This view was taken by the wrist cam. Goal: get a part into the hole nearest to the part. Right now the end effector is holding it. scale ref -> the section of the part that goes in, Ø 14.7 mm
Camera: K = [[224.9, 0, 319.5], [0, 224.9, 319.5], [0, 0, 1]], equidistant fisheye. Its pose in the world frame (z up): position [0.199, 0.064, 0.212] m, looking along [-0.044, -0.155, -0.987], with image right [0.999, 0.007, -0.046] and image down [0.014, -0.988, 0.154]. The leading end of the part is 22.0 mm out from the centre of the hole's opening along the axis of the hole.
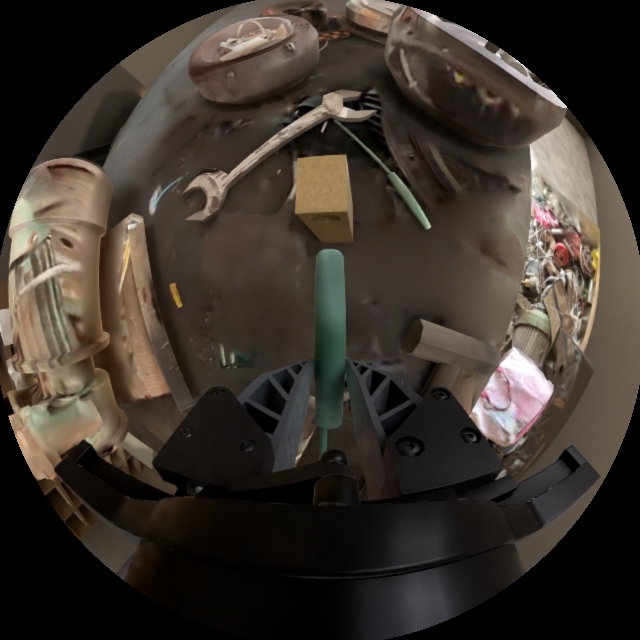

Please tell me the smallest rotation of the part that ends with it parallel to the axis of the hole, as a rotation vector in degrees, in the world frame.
[8, 0, 0]

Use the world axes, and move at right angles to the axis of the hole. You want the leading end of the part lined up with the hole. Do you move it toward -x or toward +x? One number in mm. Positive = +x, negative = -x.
-2.0

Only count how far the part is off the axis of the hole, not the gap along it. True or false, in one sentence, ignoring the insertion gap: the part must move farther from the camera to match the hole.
True, it must move farther from the camera.

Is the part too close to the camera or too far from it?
Too close

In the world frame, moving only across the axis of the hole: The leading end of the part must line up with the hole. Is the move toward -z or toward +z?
-z

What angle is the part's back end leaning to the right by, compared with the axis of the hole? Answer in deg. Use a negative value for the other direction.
0

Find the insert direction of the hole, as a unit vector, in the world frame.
[0.00, 1.00, 0.00]

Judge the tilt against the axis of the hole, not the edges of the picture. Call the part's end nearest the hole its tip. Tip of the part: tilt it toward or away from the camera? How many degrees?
Toward, 8°

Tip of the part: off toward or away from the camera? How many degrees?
Away, 8°

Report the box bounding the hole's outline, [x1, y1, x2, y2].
[312, 214, 340, 222]

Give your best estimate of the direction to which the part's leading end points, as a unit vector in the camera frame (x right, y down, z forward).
[0.01, -1.00, -0.02]

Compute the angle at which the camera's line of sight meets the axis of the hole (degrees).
73°

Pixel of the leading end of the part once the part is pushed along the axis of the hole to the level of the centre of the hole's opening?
(329, 210)

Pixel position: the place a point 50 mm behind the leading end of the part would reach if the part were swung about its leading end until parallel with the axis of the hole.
(328, 345)
